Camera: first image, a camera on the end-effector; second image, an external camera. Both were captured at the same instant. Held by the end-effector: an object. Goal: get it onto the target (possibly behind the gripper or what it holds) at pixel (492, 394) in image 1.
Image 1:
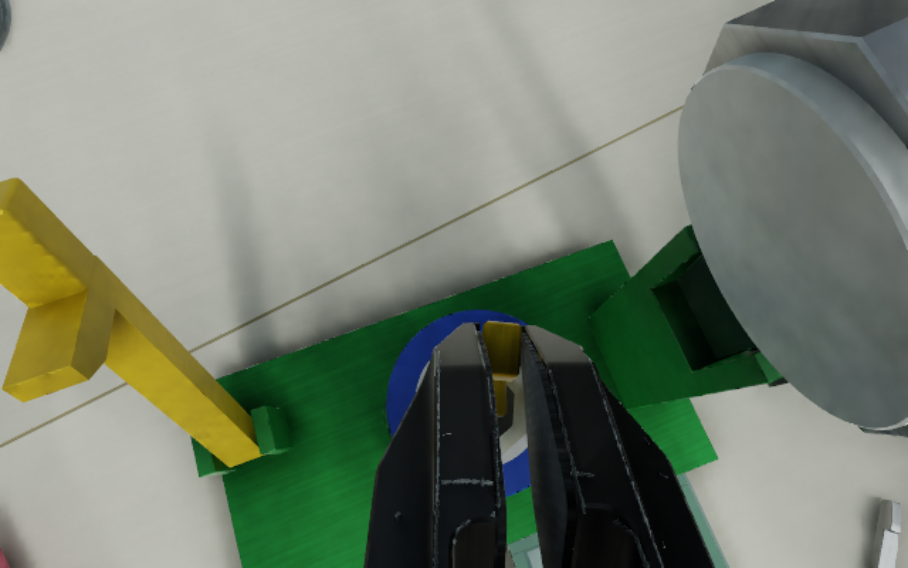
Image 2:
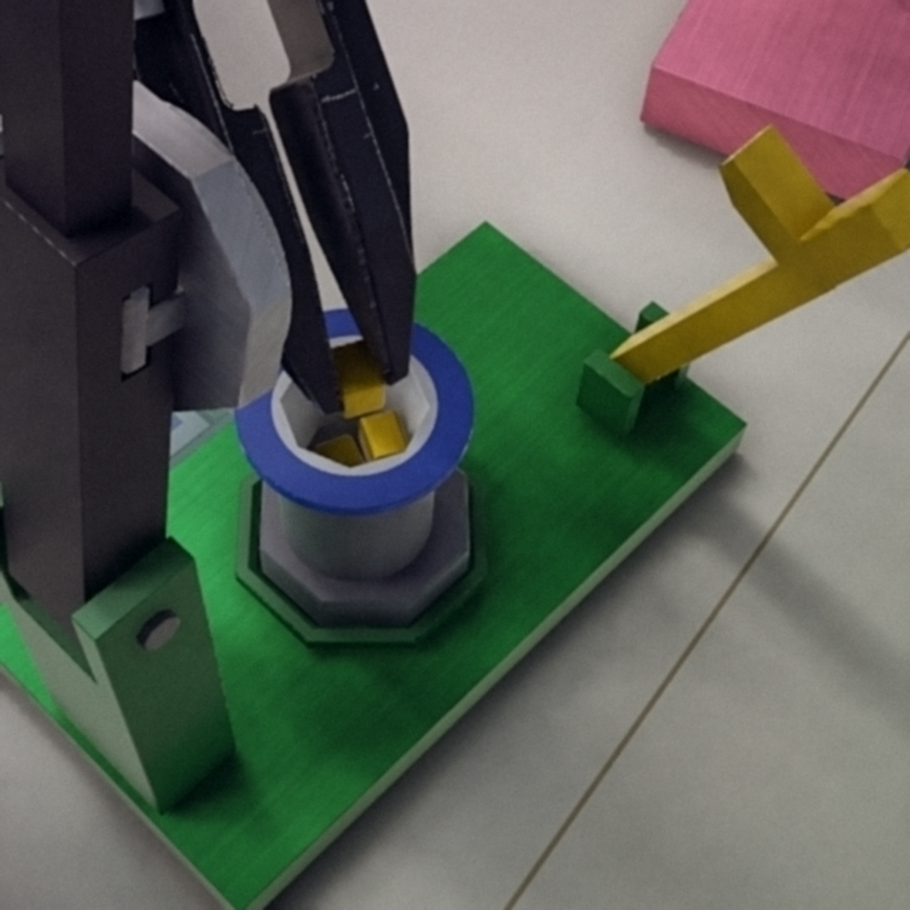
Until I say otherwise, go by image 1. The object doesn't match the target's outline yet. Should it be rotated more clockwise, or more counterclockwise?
It should be rotated more counterclockwise.
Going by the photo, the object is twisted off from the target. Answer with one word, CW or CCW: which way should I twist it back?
CCW
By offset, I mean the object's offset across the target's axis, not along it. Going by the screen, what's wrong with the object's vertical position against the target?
It's high
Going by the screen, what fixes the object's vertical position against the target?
Bring it lower
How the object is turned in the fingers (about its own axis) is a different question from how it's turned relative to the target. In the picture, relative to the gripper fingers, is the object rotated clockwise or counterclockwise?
It's rotated clockwise.
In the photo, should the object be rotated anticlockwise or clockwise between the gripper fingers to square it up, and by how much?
It should be rotated 7° anticlockwise between the fingers.
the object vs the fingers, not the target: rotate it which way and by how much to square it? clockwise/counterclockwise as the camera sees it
counterclockwise, 7°
